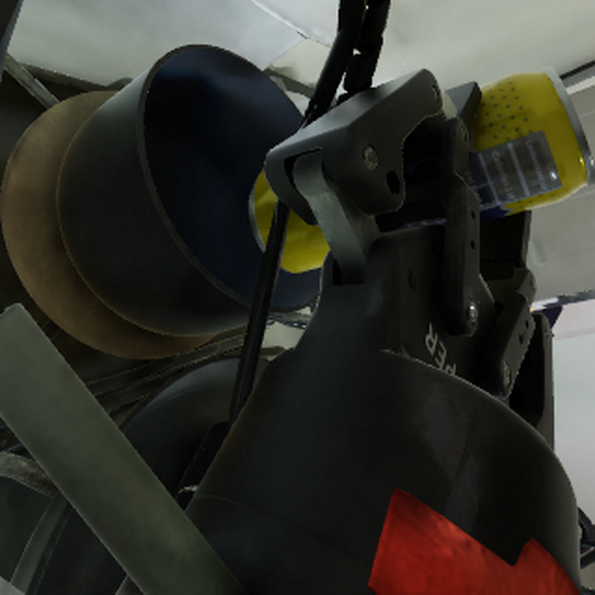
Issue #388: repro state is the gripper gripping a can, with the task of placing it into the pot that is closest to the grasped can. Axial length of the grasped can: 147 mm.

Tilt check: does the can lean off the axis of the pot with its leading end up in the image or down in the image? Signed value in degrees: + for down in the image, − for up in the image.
-5

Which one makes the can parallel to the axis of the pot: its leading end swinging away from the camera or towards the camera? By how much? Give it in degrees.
Away, 5°

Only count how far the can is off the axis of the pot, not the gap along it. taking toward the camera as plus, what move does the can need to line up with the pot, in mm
-26 mm

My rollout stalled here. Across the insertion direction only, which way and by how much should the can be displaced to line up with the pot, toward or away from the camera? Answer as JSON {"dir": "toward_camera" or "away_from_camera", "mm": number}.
{"dir": "away_from_camera", "mm": 26}

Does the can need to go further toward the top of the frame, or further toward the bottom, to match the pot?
Further toward the top

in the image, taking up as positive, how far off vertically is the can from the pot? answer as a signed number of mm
-30 mm
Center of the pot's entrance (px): (263, 169)
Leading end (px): (275, 222)
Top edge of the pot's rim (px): (205, 48)
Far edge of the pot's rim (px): (320, 148)
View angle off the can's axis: 60°
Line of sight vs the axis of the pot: 56°
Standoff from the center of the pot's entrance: 11 mm
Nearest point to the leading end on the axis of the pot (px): (276, 162)
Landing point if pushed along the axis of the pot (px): (260, 228)
